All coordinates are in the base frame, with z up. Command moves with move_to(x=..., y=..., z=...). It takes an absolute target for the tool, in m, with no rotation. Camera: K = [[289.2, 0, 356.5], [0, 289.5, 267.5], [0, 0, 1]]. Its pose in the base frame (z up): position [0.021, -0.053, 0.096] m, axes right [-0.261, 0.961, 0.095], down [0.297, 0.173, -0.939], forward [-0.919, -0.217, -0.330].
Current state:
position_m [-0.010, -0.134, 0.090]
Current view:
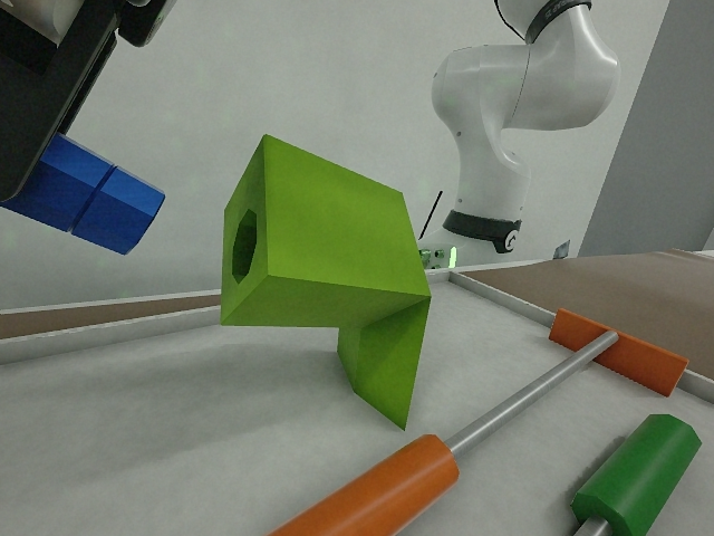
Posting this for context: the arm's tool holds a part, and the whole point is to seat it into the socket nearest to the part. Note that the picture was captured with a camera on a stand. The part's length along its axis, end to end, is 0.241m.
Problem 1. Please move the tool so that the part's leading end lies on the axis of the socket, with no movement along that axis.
move_to(x=-0.007, y=-0.130, z=0.090)
